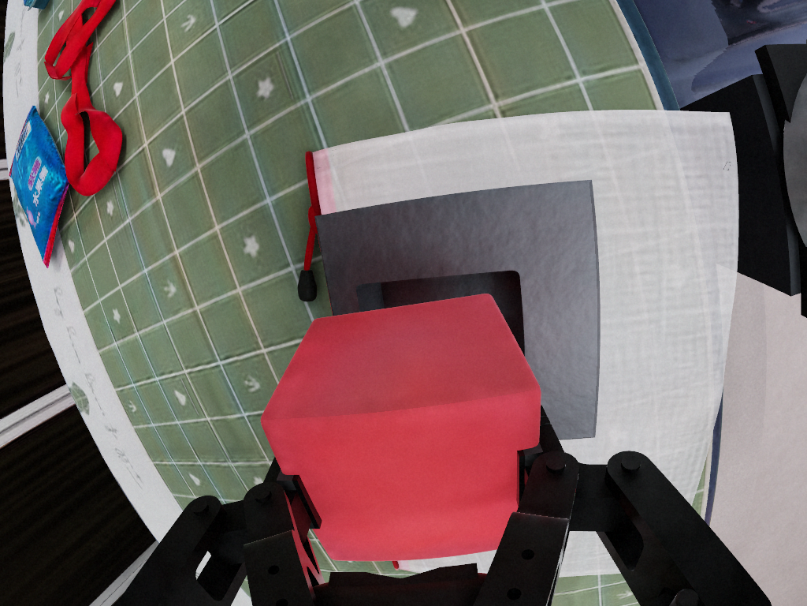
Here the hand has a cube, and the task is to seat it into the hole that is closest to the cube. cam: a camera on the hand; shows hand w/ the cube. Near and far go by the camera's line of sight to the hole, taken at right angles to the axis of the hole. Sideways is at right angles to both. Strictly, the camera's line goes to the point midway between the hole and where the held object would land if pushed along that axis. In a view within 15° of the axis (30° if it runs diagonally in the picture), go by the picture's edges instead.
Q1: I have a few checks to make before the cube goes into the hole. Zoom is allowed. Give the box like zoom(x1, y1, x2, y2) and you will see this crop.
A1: zoom(250, 160, 660, 570)
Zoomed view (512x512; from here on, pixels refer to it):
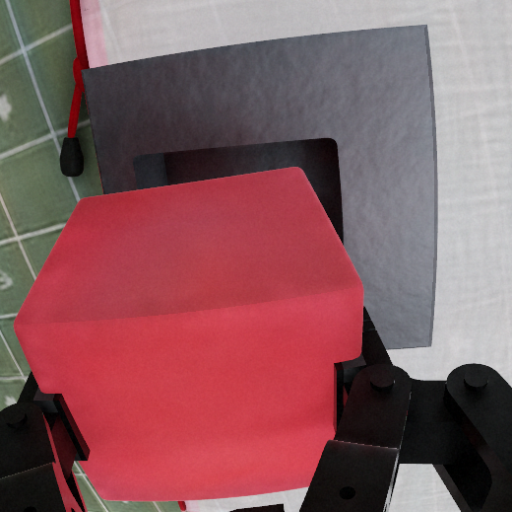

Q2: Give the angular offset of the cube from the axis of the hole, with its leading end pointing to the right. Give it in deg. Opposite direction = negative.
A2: -15.5

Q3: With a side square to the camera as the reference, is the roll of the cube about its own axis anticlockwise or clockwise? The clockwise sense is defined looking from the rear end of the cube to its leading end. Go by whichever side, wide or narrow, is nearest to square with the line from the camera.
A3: anticlockwise

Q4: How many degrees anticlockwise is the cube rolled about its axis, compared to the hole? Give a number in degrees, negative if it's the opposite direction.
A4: -0.3

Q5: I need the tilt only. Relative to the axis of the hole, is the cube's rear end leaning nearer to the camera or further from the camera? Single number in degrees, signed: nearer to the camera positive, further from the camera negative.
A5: -0.4

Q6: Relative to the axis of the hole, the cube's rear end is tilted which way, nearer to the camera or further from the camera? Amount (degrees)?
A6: further, 0.4°

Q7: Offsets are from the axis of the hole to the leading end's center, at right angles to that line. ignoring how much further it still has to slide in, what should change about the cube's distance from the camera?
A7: make it closer

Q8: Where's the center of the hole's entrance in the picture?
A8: (241, 243)

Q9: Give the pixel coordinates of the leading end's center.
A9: (204, 273)

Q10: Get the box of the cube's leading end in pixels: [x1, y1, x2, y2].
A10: [77, 164, 311, 357]

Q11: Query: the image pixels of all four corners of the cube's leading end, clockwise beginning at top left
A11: (77, 196), (301, 164), (311, 335), (126, 357)

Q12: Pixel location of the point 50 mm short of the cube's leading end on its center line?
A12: (204, 378)

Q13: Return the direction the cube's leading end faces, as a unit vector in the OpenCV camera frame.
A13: [0.02, -0.38, 0.93]

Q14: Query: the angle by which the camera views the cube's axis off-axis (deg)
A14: 33.3°

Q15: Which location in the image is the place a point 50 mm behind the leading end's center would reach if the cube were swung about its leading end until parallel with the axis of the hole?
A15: (156, 358)

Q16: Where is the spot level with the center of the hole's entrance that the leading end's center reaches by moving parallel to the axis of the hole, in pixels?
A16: (220, 244)
